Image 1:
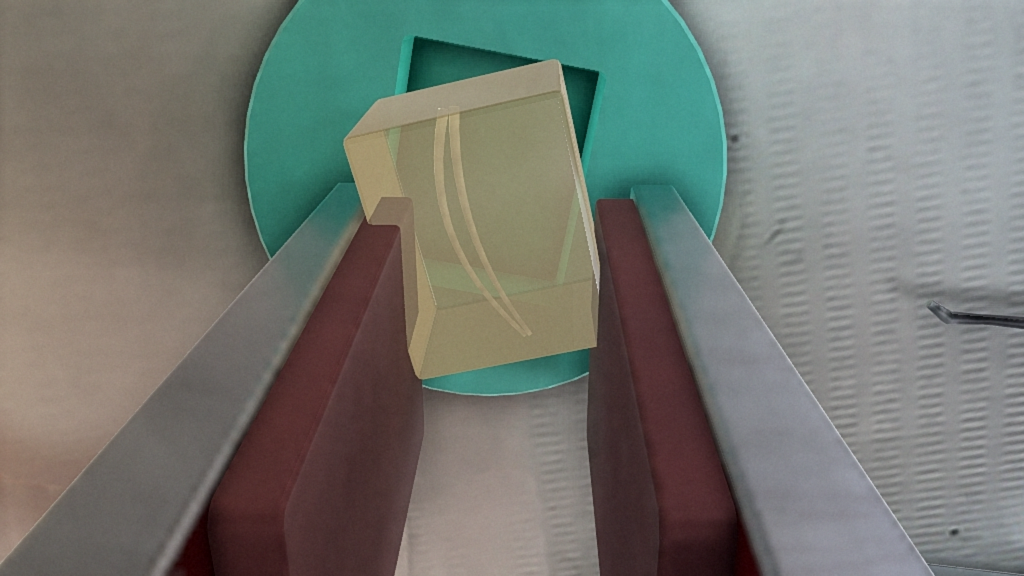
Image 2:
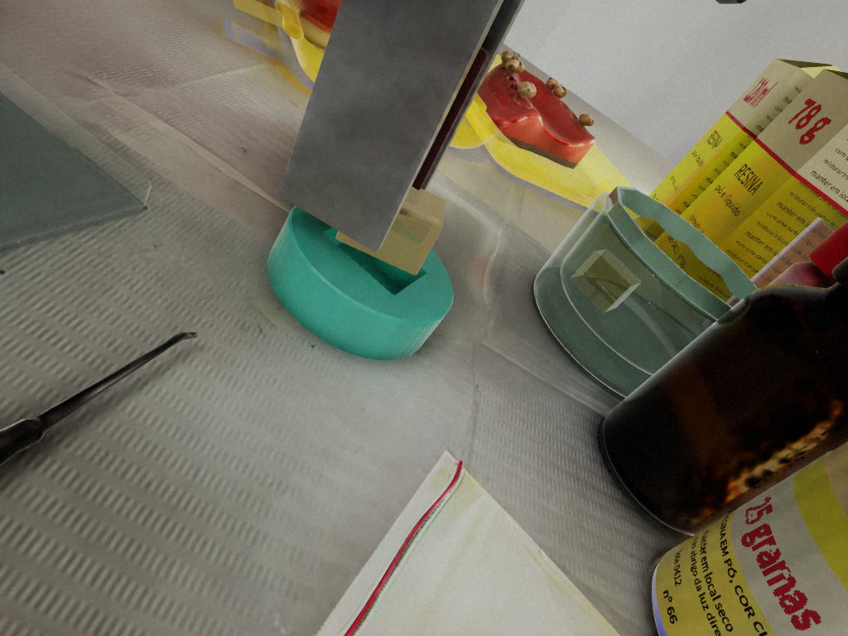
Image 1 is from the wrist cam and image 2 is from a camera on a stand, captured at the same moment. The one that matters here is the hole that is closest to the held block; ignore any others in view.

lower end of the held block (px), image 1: [493, 191]
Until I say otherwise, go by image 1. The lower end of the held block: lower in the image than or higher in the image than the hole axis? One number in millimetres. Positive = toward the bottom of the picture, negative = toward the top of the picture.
0.6
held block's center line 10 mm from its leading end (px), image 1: [487, 229]
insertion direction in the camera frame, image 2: [-0.52, 0.67, 0.53]
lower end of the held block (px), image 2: [380, 242]
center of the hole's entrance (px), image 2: [376, 253]
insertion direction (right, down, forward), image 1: [0.02, -0.31, 0.95]
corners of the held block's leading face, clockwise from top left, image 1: [373, 99], [559, 56], [604, 276], [435, 309]
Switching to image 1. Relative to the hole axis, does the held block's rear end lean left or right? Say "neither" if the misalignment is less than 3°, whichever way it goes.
neither
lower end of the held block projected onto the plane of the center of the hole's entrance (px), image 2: [373, 253]
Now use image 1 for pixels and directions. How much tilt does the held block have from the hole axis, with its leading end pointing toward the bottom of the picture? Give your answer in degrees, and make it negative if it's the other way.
-6
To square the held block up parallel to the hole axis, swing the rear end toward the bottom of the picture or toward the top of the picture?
up
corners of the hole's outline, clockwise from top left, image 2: [321, 232], [362, 216], [427, 272], [393, 295]
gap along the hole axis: 3.6 mm
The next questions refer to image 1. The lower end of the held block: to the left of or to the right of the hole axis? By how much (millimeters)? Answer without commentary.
right, 1.0 mm
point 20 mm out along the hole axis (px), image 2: [418, 189]
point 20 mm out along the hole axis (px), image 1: [470, 229]
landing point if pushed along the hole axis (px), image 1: [495, 183]
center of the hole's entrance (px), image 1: [484, 177]
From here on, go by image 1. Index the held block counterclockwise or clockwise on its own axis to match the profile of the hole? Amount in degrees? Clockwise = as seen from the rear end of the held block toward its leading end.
clockwise, 23°
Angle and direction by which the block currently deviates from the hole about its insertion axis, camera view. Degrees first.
23° counterclockwise
